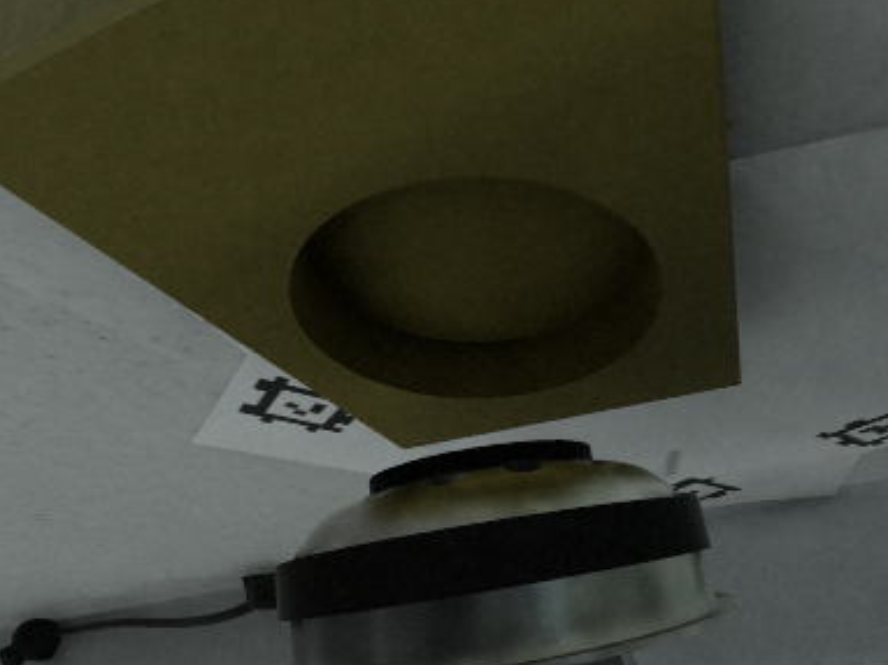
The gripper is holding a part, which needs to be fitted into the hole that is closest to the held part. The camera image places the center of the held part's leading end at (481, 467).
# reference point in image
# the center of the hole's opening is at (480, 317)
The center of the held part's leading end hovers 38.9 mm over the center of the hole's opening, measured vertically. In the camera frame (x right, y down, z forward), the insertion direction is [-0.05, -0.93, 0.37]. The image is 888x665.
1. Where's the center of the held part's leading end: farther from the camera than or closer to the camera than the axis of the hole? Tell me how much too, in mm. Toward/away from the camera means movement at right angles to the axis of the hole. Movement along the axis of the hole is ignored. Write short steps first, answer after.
Leading end at (481, 467), hole at (480, 317)
Gap along the axis ≈ 38.9 mm
Pushed straight in, it lands at (476, 296)
Its miss has a component of 21.2 px closer to the camera
Scale that way ≈ 2.68 px/mm
Offset = 21.2 / 2.68 = 7.9 mm
Answer: 7.9 mm closer
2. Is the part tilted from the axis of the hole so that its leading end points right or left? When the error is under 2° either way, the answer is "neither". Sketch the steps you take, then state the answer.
Leading end at (481, 467)
30 mm back along its center line: (506, 628)
If it were straight, that would be at (485, 630)
The difference has a component of 21.3 px right
At about 5.66 px/mm, that's 21.3 / 5.66 = 3.8 mm
Its rear end leans asin(3.8 / 30) = 7° that way, so its leading end points left
Answer: left
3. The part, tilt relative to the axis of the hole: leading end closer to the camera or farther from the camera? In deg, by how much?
11° closer
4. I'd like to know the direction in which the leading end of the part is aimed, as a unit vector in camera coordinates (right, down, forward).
[-0.16, -0.97, 0.17]
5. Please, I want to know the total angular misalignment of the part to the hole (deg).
13
